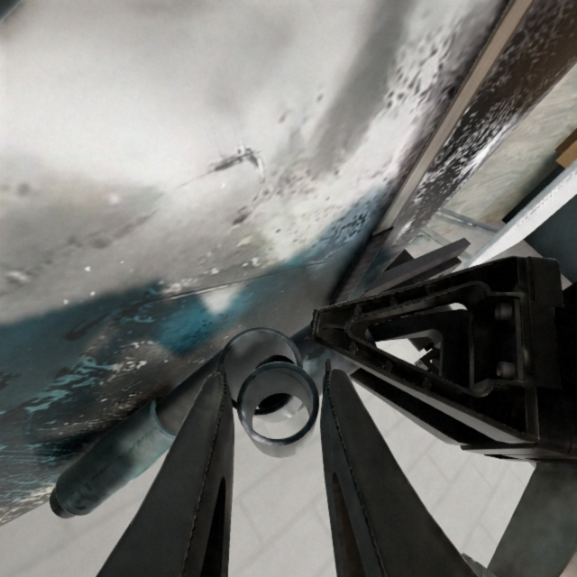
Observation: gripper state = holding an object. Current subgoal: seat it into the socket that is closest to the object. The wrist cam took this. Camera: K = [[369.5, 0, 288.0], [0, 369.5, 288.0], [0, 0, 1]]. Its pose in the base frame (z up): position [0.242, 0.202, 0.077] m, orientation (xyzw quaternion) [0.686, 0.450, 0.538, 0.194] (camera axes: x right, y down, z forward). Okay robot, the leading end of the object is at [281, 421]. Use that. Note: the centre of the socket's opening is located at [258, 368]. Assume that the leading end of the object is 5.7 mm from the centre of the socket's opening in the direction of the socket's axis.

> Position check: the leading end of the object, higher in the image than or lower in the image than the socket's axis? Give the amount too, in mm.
16.1 mm lower

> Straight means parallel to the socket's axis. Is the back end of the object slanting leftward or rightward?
It slants rightward.

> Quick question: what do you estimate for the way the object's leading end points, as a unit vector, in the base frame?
[0.99, -0.07, 0.09]

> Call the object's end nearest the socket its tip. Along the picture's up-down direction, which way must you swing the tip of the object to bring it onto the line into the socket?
Upward

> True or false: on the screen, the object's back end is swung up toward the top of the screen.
True

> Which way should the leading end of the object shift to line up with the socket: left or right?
left

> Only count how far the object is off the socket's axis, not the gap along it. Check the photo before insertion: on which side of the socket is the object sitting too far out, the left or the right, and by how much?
The right, 7.7 mm

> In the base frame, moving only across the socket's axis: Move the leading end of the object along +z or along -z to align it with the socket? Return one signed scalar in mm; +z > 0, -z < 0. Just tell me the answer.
-17.6
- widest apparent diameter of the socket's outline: 78 px
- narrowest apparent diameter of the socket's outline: 74 px
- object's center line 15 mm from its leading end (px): [279, 409]
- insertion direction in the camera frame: [0.08, 0.38, 0.92]
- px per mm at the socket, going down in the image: 3.2
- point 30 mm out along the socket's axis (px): [240, 346]
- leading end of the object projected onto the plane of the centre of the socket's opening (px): [282, 422]
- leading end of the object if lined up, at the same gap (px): [256, 365]
